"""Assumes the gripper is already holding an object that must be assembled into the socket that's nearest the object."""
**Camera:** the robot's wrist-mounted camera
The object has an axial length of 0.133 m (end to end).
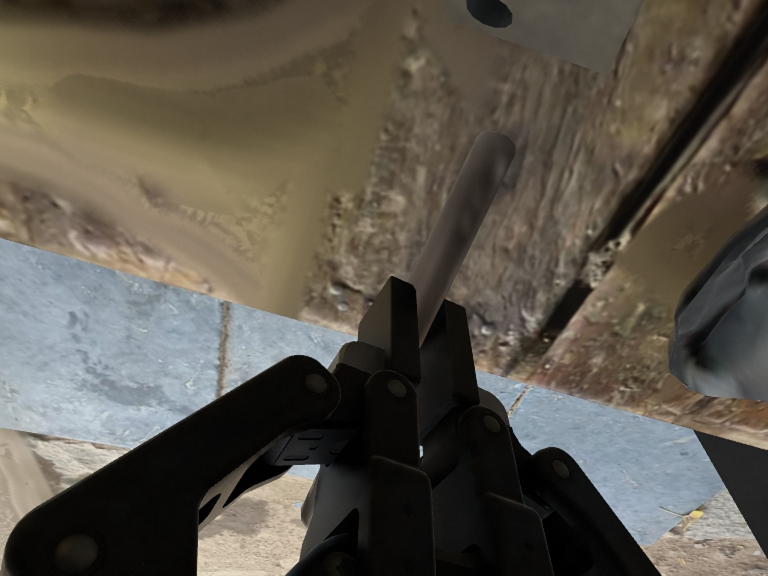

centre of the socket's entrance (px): (489, 11)
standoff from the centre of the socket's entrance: 25.5 mm
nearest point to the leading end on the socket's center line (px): (449, 98)
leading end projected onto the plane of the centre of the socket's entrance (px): (539, 51)
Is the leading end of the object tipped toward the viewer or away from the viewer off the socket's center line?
toward
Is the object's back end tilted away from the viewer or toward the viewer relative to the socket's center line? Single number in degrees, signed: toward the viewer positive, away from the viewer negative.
-6
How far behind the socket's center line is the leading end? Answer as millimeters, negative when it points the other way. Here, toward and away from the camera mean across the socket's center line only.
+8.4
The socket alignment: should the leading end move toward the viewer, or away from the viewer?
toward
